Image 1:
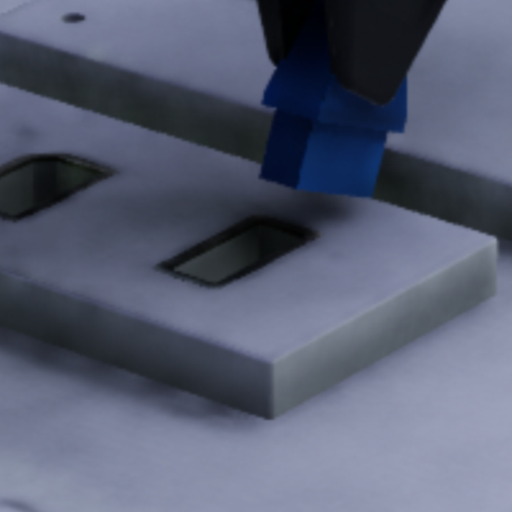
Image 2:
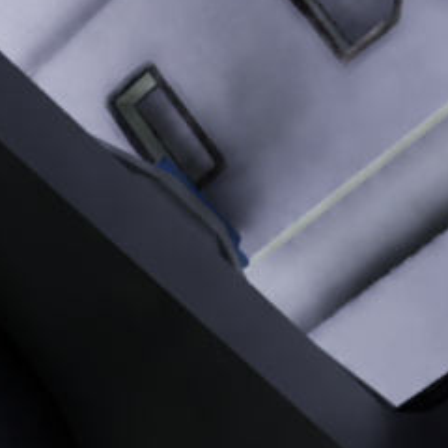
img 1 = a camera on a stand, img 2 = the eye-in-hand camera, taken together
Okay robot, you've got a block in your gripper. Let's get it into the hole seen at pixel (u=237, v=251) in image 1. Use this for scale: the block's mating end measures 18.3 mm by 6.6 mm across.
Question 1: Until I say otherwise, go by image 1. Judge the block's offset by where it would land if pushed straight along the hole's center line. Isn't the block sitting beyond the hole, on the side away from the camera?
Yes
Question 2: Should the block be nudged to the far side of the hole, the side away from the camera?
No
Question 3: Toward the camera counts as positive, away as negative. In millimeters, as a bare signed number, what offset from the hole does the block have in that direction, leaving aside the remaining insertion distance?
-9
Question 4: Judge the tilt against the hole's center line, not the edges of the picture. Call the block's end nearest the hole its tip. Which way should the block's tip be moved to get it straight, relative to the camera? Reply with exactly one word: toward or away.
away
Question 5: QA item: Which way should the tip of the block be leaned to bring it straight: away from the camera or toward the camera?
The tip should be leaned 19° away from the camera.
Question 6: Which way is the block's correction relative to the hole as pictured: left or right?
Left
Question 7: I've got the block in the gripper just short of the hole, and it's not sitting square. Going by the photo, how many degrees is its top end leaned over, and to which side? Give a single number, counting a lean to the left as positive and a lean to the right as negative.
-14°
